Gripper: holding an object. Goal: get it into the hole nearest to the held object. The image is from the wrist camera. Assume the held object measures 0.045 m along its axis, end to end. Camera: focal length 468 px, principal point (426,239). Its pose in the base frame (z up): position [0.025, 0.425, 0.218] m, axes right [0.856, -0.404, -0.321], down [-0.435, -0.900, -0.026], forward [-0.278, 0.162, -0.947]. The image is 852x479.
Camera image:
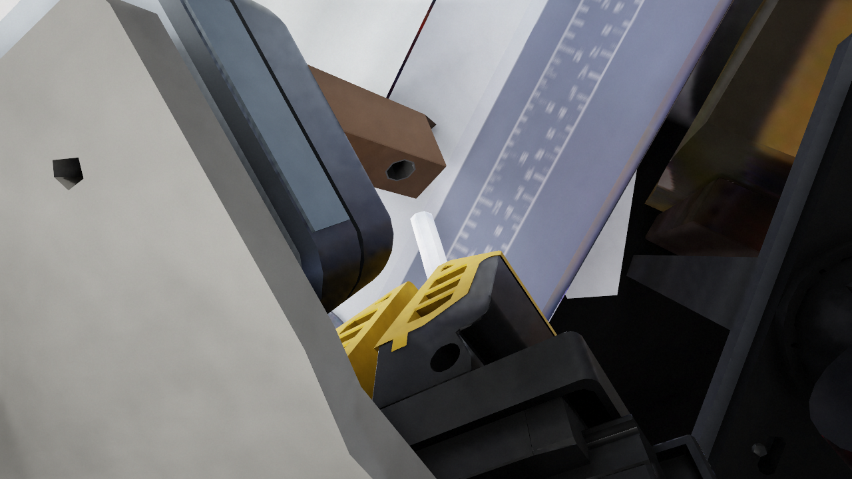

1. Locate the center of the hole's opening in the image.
(400,170)
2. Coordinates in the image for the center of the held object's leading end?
(421,218)
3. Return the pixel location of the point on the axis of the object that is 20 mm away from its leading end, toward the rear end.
(433,263)
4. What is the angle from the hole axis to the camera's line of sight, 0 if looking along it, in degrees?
50°
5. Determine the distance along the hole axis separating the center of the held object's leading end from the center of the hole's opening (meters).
0.029 m
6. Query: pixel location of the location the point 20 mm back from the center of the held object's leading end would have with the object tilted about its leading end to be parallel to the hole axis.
(438,264)
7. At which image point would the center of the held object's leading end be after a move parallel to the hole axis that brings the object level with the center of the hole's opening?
(401,161)
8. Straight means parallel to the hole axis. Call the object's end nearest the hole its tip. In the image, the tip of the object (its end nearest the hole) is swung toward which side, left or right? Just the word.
right
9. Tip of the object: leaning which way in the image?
Right
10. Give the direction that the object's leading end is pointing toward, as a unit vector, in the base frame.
[0.00, 0.88, -0.48]
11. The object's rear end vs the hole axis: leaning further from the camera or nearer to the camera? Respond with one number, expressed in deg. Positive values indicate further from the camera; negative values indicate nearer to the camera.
-5
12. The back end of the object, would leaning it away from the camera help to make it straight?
Yes
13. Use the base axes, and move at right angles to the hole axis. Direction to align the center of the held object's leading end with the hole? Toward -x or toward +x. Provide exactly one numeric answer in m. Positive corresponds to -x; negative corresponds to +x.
0.003
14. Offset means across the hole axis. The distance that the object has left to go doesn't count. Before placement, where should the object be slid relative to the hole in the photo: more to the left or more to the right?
It should be slid more to the left.
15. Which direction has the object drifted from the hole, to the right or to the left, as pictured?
It has drifted to the right.
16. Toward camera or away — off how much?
5 mm toward the camera.
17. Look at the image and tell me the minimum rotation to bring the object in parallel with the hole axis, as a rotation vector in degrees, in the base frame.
[6, 1, 2]
